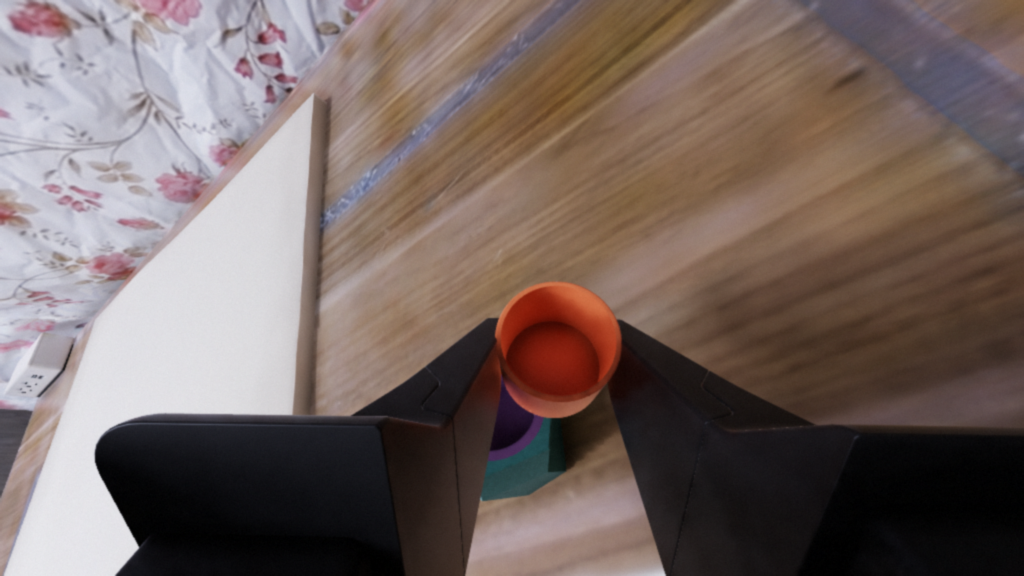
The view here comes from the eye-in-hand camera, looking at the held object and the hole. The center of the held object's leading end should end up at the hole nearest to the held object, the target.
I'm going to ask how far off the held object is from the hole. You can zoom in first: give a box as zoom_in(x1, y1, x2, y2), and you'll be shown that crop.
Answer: zoom_in(420, 256, 740, 576)
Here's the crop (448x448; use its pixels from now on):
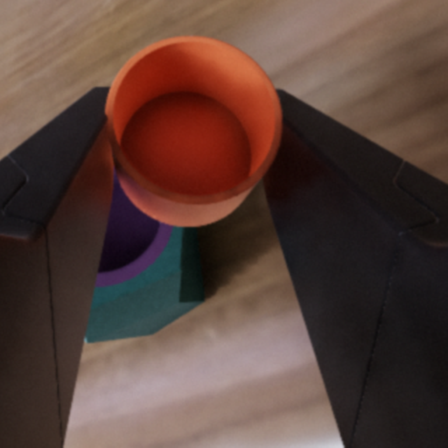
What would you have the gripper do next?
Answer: Tilt the held object's rear end 17° away from the camera, pivoting on its leading end. Move the held object 1.99 cm left and 0.66 cm away from the camera. Then guide it straight in.
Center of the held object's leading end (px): x=184, y=154
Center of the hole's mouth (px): x=98, y=209
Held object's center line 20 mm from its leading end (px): x=191, y=123
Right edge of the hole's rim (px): x=161, y=206
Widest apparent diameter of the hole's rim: 128 px
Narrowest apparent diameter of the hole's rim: 116 px
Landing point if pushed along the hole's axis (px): x=179, y=230
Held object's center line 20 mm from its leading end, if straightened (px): x=188, y=93
